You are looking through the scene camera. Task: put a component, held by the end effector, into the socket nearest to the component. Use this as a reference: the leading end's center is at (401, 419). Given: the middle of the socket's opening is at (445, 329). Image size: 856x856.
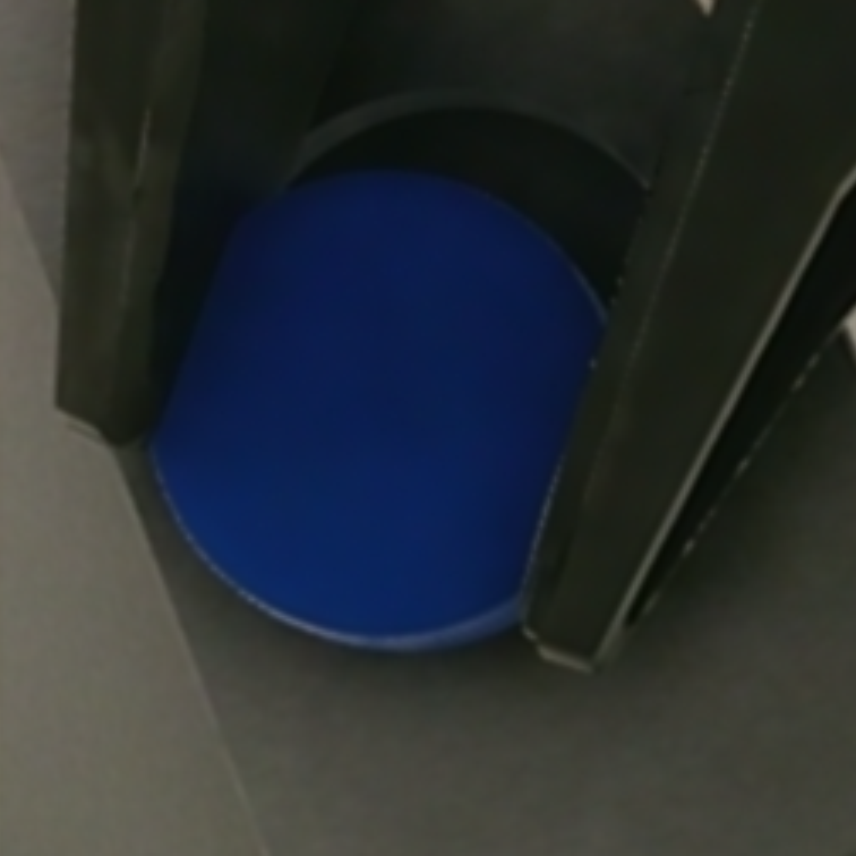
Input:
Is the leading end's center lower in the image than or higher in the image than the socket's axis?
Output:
lower

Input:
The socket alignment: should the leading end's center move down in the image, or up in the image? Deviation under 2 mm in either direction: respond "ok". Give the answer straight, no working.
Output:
up

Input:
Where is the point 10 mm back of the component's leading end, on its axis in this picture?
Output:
(379, 402)

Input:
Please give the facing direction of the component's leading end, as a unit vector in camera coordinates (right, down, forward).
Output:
[0.31, 0.21, 0.93]

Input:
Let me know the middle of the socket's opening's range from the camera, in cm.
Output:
24.4 cm

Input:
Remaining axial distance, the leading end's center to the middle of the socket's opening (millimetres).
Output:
Hard to tell from nearly end-on: probably 0 to 8 mm. A look from the side would help.

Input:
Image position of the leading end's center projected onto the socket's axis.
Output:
(442, 327)

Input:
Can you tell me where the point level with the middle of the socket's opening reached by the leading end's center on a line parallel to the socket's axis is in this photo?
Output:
(404, 421)

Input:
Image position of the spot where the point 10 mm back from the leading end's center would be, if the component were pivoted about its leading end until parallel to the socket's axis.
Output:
(378, 405)
